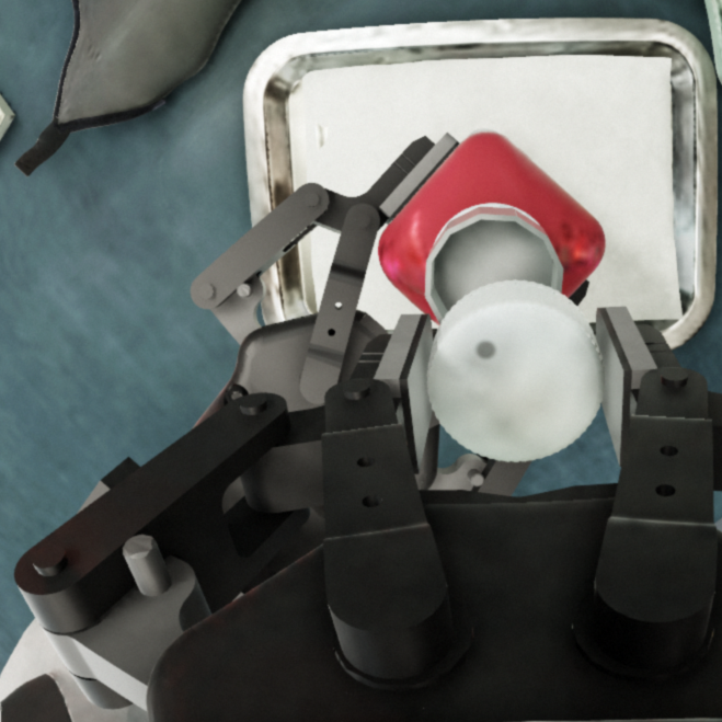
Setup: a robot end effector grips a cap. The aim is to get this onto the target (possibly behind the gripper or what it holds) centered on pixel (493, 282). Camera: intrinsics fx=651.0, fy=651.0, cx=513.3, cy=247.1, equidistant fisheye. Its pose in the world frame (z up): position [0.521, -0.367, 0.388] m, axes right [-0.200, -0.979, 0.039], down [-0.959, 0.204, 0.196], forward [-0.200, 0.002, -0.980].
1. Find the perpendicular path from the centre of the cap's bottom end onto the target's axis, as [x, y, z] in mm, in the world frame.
[18.7, 1.3, 0.0]
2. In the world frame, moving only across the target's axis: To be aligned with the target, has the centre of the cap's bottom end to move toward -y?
No
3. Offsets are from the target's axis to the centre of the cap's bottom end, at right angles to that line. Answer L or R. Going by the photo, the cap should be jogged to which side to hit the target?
L
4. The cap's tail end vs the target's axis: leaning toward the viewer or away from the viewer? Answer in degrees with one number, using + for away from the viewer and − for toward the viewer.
1
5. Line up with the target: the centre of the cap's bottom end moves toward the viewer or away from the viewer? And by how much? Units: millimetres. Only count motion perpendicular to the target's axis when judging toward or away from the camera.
18.4 mm toward
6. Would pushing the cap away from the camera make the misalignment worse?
Yes
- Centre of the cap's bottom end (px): (514, 358)
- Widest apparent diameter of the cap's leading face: 164 px
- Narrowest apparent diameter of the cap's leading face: 151 px
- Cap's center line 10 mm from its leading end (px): (515, 374)
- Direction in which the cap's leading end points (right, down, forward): [-0.03, -0.21, 0.98]
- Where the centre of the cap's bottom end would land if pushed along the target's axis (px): (513, 350)
